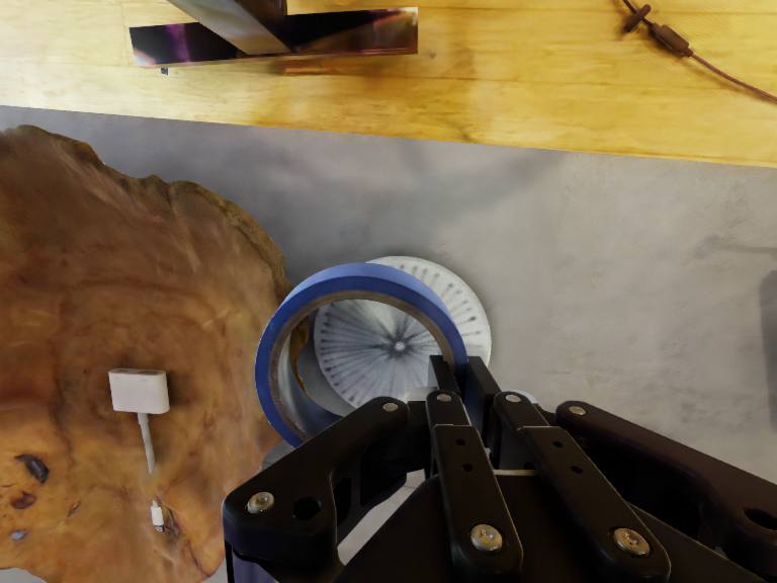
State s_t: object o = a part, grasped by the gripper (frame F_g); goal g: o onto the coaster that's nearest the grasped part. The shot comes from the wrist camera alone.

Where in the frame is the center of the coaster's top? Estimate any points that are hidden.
(399, 345)
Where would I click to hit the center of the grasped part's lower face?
(364, 355)
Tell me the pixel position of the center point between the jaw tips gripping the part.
(453, 375)
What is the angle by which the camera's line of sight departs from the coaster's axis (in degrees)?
25
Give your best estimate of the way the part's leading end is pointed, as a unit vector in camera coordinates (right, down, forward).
[0.00, -0.30, 0.95]
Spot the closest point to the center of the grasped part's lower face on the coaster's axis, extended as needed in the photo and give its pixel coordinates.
(393, 374)
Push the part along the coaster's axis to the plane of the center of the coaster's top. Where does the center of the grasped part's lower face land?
(374, 330)
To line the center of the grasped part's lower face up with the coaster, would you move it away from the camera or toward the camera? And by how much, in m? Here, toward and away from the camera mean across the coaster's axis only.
0.005 m away
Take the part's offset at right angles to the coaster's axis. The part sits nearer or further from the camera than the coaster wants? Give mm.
Nearer, 5 mm.
